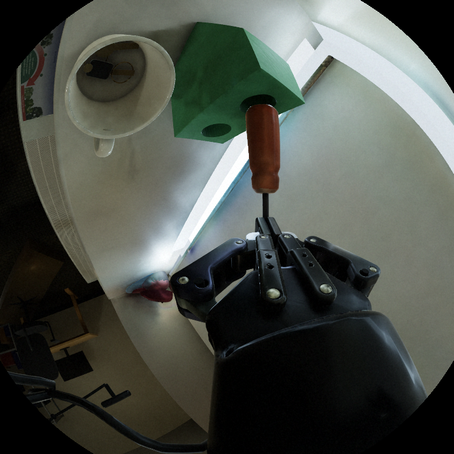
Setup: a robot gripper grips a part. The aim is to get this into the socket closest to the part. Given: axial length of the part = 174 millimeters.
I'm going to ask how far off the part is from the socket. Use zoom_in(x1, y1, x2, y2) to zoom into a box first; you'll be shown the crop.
zoom_in(210, 80, 360, 230)
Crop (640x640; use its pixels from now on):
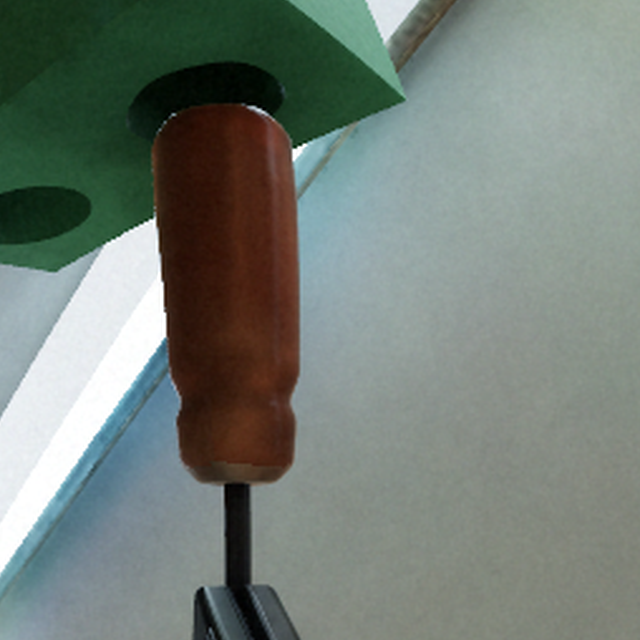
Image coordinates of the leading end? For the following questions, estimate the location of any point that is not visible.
x=220, y=132
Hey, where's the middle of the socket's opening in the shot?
x=205, y=107
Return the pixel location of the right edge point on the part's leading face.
x=284, y=128
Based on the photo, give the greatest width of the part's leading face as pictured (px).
128
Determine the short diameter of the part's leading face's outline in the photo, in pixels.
60
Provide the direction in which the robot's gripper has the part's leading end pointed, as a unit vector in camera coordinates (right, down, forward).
[-0.01, -0.99, -0.11]
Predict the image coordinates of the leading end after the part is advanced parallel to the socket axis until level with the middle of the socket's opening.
x=216, y=118
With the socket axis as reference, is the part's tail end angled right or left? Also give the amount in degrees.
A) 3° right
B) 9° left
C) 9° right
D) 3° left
B
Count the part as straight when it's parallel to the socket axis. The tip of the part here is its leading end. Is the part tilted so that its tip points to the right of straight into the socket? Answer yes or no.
yes
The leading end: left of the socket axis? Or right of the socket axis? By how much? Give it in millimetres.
1.8 mm right
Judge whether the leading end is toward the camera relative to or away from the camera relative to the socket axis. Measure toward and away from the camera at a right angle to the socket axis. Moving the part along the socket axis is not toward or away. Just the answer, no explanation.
Away
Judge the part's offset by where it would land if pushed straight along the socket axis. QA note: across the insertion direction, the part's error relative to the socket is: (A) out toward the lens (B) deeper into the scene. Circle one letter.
B
